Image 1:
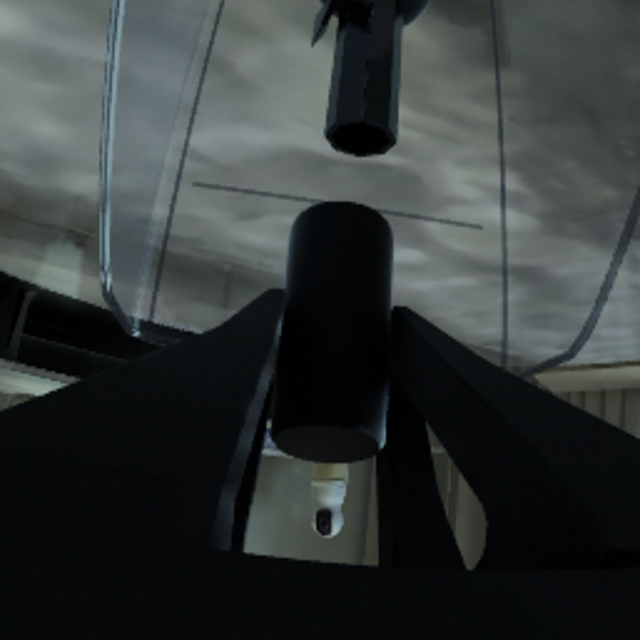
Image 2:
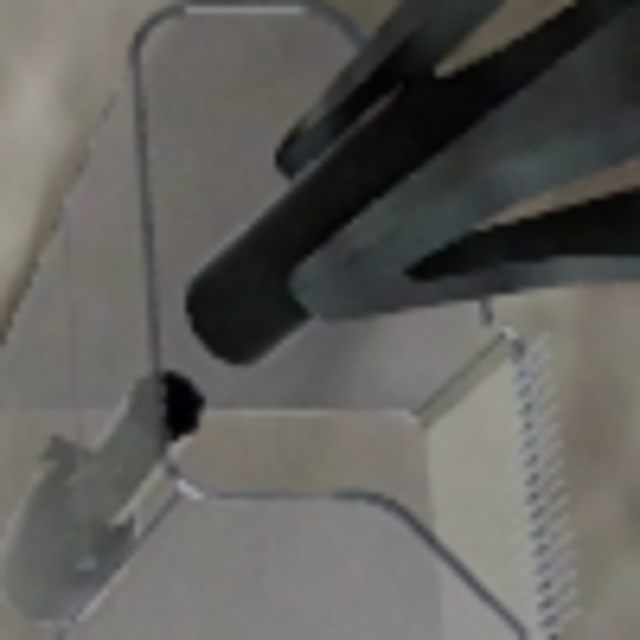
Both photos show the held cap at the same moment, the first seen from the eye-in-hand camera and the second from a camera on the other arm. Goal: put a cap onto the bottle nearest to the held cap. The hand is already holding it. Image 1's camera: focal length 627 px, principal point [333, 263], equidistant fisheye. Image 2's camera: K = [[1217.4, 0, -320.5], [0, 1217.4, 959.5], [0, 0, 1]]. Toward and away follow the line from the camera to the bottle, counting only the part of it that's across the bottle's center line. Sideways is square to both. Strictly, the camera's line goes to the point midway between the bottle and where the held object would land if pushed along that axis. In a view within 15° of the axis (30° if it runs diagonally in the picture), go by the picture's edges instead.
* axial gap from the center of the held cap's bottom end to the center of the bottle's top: 25 mm
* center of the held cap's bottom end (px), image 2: [231, 315]
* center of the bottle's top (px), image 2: [165, 405]
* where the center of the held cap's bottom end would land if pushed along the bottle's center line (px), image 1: [351, 131]
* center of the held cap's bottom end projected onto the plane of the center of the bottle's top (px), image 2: [175, 393]
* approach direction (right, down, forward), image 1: [0.09, -0.93, 0.36]
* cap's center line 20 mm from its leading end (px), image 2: [318, 239]
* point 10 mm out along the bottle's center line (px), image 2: [186, 376]
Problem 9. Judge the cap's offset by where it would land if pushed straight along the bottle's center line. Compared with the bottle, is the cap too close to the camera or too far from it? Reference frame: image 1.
Too close
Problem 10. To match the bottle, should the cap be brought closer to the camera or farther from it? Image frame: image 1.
Farther
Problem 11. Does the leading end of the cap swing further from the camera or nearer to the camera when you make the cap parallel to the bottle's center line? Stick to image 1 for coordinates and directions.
nearer
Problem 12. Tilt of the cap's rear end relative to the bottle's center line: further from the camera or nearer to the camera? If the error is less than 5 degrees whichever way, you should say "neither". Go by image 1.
nearer
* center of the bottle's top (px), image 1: [360, 138]
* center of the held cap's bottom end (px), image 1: [341, 235]
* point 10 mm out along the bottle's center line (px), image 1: [357, 178]
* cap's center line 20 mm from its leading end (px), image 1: [335, 320]
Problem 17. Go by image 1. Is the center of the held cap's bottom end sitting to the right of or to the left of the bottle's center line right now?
left
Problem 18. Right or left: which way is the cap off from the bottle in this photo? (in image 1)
It's off to the left.
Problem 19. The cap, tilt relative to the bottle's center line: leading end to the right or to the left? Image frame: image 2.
left
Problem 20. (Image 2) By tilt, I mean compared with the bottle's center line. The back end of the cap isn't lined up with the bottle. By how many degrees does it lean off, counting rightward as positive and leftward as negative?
+13°
